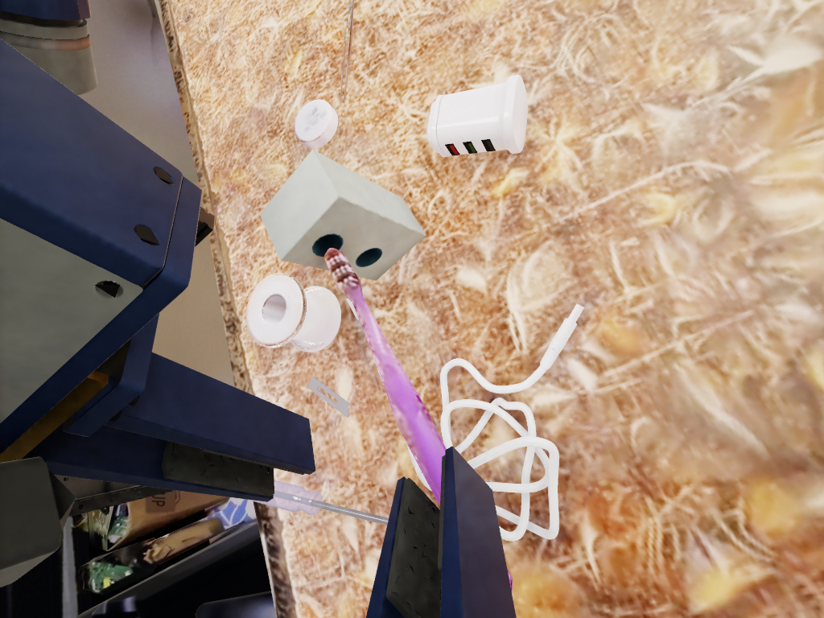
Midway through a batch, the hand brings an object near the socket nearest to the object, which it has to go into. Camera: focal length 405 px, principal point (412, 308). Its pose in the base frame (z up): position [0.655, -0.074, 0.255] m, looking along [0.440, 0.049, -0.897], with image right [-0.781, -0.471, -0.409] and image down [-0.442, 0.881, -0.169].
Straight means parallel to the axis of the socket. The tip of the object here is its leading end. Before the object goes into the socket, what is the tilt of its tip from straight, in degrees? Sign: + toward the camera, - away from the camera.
-7°

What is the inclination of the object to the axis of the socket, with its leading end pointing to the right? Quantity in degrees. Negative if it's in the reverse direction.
1

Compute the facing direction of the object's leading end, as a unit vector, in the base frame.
[0.89, -0.44, -0.11]

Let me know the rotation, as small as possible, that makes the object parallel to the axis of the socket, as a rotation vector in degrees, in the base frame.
[-3, -6, -2]

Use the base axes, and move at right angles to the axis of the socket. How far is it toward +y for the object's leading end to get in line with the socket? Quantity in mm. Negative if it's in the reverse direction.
-0.4

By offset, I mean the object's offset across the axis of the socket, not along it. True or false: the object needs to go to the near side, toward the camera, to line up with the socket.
True

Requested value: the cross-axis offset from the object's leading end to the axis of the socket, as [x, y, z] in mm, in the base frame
[-0.2, -0.4, 2.7]
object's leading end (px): (331, 251)
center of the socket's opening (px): (327, 245)
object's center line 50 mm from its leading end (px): (365, 317)
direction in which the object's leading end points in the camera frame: [-0.44, -0.77, 0.47]
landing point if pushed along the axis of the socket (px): (329, 247)
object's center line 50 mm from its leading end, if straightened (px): (368, 321)
